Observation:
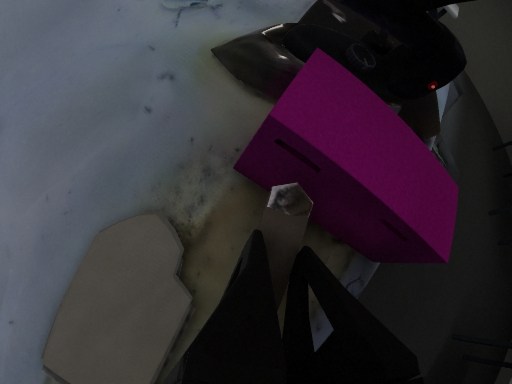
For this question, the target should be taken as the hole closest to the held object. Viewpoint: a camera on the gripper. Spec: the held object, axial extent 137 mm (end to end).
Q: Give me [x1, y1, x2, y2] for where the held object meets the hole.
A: [200, 80, 420, 300]
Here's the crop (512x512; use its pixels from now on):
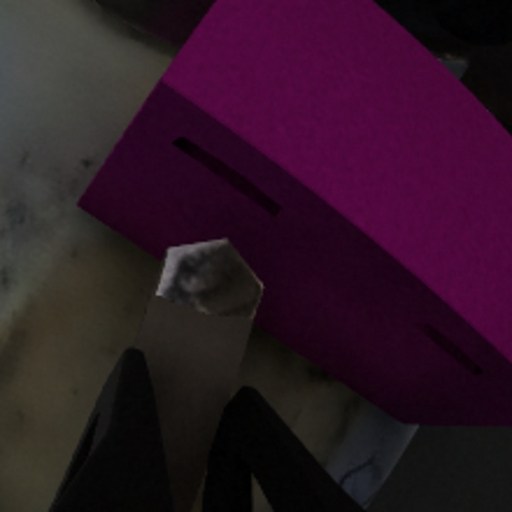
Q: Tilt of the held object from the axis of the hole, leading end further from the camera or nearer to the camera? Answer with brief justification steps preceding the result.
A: If it were straight, the held object would be seen about 64° from end-on
It's seen about 75° from end-on
Its rear end leans 75 - 64 = 11° further from the camera, so its leading end points nearer to the camera
Answer: nearer
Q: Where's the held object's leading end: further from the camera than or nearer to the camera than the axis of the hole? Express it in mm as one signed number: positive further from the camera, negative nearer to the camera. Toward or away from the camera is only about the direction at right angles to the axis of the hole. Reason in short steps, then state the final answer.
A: Leading end at (225, 238), hole at (231, 176)
Gap along the axis ≈ 5.8 mm
Pushed straight in, it lands at (235, 218)
Its miss has a component of 35.1 px further from the camera
Scale that way ≈ 2.29 px/mm
Offset = 35.1 / 2.29 = 15.3 mm
Answer: 15.3
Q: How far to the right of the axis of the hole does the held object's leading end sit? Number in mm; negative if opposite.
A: 5.1
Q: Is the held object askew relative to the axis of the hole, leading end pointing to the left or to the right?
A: left
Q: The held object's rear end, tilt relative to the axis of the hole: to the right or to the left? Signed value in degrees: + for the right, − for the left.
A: 11
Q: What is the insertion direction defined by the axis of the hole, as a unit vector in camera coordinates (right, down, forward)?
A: [0.48, -0.81, 0.33]
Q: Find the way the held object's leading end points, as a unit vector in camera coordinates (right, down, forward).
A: [0.31, -0.93, 0.17]
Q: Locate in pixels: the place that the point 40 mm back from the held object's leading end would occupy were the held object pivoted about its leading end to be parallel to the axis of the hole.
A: (140, 396)
